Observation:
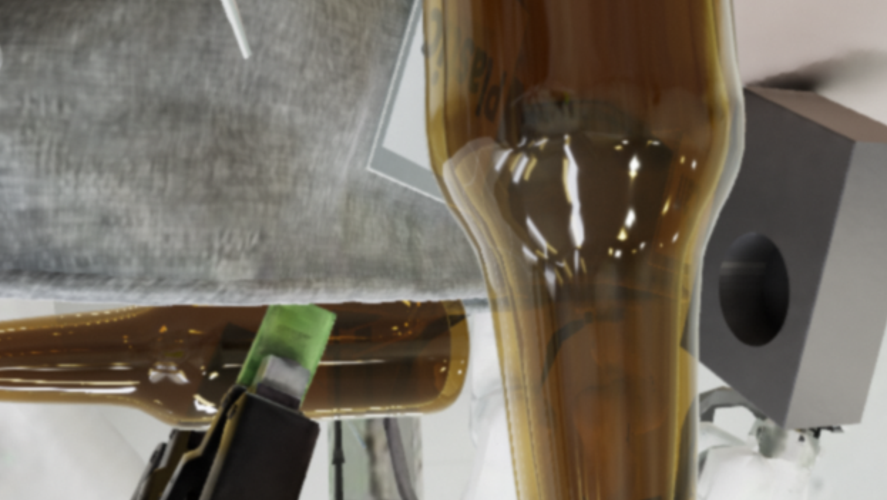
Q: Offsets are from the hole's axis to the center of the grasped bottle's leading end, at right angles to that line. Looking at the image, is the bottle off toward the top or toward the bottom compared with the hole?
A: It's off toward the bottom of the image.
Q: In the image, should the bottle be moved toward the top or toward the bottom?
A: Top
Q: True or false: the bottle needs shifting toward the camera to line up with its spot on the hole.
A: False
